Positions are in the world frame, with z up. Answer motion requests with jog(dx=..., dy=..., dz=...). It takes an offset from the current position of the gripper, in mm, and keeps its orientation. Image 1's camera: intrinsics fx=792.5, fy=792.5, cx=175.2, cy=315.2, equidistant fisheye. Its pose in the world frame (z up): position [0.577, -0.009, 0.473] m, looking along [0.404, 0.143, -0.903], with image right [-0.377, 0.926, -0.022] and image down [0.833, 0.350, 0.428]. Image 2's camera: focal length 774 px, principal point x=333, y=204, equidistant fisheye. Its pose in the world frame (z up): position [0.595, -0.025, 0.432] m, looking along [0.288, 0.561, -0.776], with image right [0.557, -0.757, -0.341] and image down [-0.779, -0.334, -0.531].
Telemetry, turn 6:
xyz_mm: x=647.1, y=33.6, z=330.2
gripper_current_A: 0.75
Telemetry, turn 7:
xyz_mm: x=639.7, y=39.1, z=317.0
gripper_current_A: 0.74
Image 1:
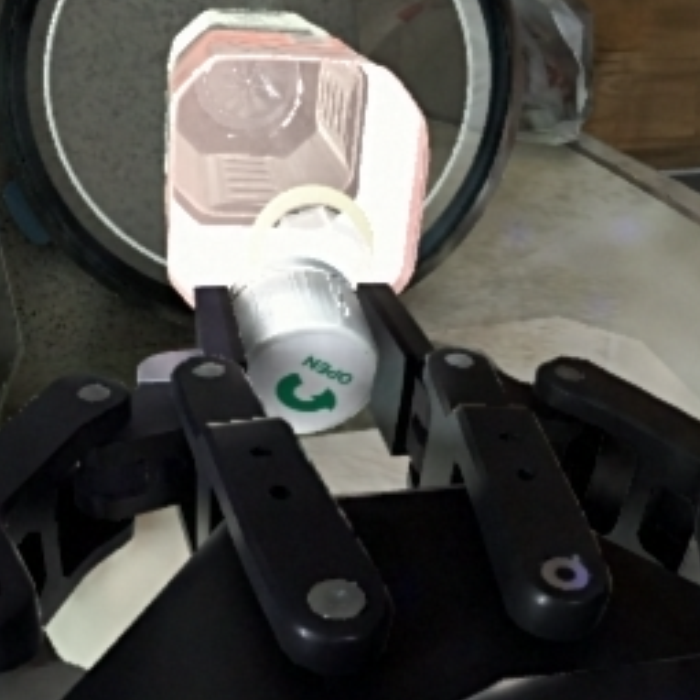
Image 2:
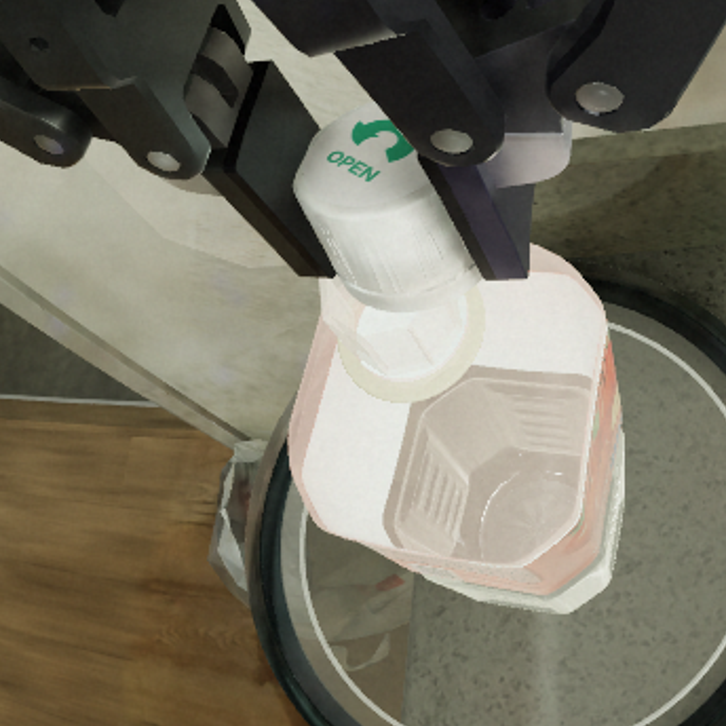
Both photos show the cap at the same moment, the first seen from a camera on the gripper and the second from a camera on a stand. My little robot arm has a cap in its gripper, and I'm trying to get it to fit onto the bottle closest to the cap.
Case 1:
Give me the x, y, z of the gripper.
x=639.7, y=39.1, z=317.0
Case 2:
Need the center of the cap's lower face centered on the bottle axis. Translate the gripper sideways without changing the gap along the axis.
jog(dx=-7.8, dy=6.9, dz=0.0)
